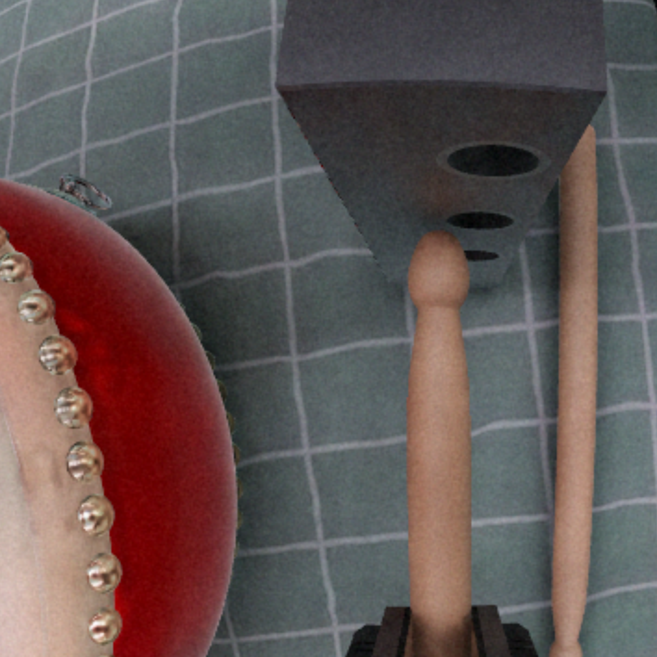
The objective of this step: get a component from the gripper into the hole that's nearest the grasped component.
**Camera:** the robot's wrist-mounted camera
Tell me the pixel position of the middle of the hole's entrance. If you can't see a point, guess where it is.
(480, 221)

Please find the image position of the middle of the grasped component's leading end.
(439, 231)

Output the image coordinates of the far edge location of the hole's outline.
(478, 229)

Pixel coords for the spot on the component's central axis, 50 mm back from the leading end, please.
(438, 444)

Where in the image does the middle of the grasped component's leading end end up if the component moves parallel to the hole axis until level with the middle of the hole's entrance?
(439, 219)

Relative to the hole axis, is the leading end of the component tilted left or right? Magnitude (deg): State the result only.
Left, 1.0°

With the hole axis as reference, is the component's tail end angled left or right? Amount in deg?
Right, 1.0°

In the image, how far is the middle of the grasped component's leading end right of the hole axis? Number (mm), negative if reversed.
-9.5
